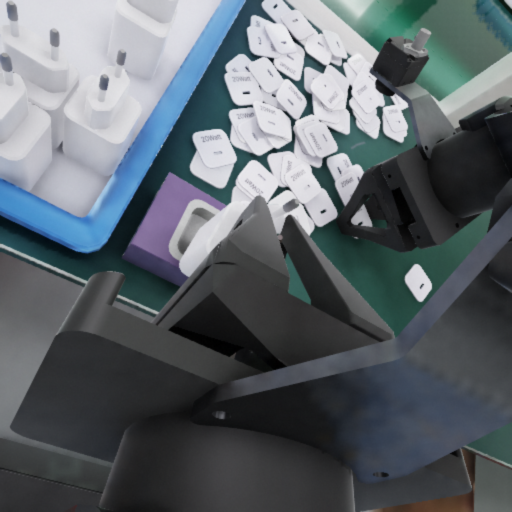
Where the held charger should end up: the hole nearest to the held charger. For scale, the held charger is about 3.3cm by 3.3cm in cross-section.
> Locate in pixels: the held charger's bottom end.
(213, 260)

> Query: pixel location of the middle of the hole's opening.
(209, 239)

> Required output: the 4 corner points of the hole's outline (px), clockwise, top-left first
(196, 203), (242, 230), (223, 276), (173, 250)

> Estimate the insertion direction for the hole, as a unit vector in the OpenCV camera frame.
[-0.47, 0.24, 0.85]

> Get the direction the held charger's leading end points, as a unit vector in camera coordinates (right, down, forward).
[-0.47, 0.21, 0.86]

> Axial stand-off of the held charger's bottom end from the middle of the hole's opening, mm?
16.8 mm

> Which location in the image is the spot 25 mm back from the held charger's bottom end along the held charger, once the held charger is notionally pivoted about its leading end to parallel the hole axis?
(230, 249)

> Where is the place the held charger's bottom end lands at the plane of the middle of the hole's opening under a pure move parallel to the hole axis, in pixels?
(203, 266)

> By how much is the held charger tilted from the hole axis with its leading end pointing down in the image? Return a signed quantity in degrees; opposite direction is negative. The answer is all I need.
-2

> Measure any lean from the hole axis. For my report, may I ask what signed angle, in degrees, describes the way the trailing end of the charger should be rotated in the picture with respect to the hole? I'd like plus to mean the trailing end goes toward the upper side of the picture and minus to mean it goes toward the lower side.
+2°

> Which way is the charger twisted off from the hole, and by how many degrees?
Clockwise, 6°

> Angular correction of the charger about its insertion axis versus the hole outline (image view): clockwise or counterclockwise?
counterclockwise

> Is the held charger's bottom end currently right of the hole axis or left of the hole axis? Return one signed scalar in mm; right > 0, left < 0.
-3.7

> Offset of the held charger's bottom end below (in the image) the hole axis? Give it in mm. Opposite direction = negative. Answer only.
+18.2

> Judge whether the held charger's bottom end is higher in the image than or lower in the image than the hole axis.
Lower
